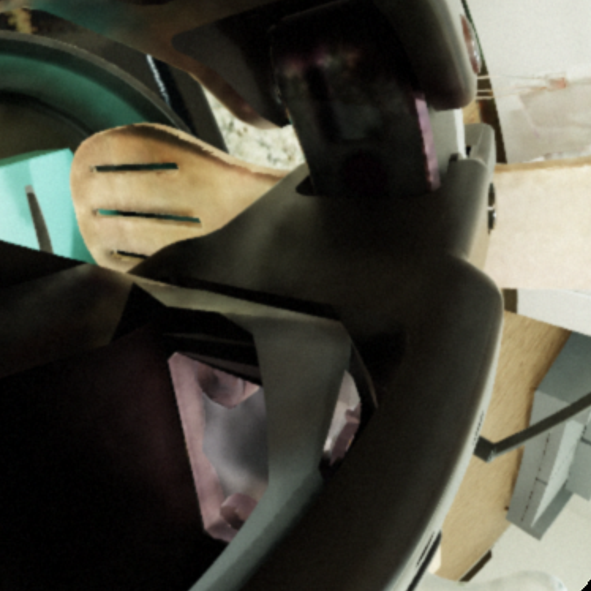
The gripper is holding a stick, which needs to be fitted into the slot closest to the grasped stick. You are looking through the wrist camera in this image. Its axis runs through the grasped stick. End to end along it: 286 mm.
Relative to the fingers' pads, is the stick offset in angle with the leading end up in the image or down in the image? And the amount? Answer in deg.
0 deg

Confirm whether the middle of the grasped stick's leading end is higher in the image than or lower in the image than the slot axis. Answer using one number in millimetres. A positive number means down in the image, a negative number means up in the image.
-18.4

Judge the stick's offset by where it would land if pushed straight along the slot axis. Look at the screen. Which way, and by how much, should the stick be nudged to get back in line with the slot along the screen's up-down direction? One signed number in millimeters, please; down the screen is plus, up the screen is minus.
+18.4 mm

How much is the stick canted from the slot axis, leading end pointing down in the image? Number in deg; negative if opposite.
1

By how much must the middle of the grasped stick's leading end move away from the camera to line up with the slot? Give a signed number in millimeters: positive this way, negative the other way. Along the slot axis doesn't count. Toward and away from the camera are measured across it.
7.0
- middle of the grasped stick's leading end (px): (76, 209)
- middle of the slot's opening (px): (46, 248)
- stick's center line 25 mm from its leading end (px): (118, 212)
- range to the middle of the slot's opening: 20.0 cm
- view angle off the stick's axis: 34 deg
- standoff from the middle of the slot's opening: 27.9 mm
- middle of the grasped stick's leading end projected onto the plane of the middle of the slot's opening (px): (40, 205)
